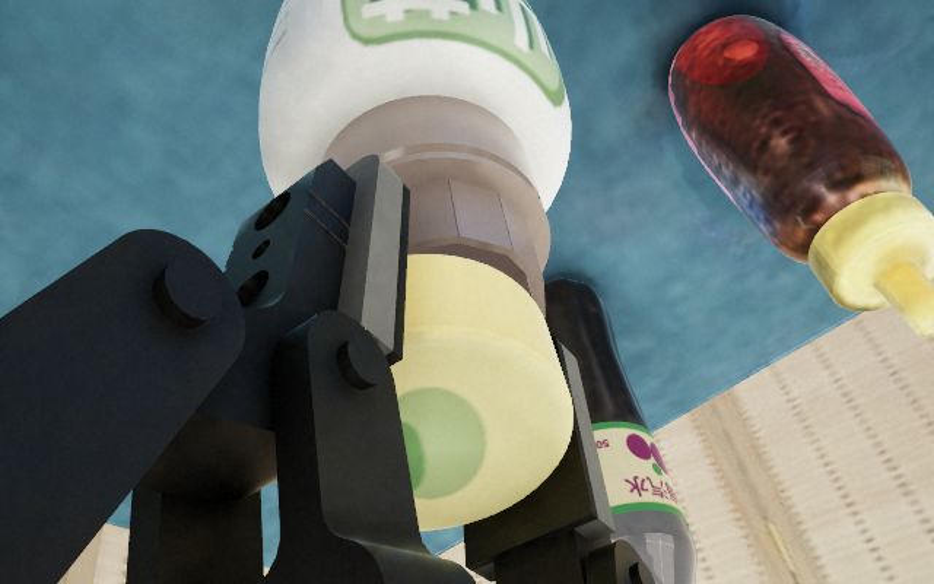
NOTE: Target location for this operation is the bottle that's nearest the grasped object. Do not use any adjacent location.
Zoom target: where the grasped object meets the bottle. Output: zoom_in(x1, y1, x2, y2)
zoom_in(140, 120, 590, 570)
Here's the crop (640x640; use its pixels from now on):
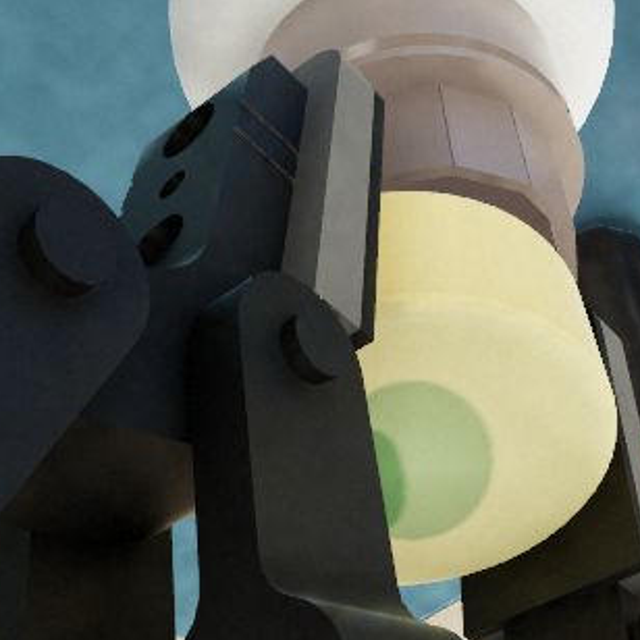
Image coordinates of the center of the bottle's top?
(431, 280)
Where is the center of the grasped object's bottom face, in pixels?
(398, 338)
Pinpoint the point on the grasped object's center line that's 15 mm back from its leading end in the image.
(410, 442)
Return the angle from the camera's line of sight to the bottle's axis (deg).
47°
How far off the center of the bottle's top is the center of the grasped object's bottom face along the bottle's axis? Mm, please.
8 mm
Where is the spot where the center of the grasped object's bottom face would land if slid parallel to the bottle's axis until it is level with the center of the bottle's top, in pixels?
(392, 284)
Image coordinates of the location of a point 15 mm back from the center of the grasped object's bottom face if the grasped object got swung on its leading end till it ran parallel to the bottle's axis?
(411, 454)
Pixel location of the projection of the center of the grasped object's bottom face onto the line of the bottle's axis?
(439, 333)
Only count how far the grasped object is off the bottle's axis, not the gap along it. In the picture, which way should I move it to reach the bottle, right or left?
right
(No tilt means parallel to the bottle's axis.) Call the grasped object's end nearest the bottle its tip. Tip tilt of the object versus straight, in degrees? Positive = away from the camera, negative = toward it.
+7°
